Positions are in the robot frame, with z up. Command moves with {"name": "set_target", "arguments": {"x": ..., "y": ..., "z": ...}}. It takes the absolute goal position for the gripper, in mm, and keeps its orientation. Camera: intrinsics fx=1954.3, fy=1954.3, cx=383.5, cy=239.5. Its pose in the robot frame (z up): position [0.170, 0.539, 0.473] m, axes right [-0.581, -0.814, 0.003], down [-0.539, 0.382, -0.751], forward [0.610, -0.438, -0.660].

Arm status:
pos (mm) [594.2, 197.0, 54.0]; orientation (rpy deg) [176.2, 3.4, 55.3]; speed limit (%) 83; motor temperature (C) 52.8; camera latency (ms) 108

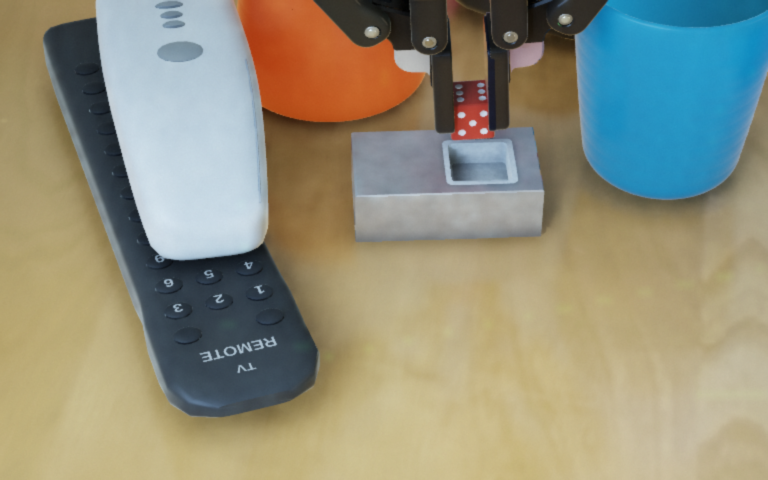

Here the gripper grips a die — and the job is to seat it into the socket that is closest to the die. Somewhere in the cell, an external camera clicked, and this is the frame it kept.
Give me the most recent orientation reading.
[176.2, 3.4, 55.3]
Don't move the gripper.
{"name": "set_target", "arguments": {"x": 594.2, "y": 197.0, "z": 54.0}}
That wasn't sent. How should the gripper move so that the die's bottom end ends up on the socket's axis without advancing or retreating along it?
{"name": "set_target", "arguments": {"x": 587.1, "y": 198.3, "z": 54.0}}
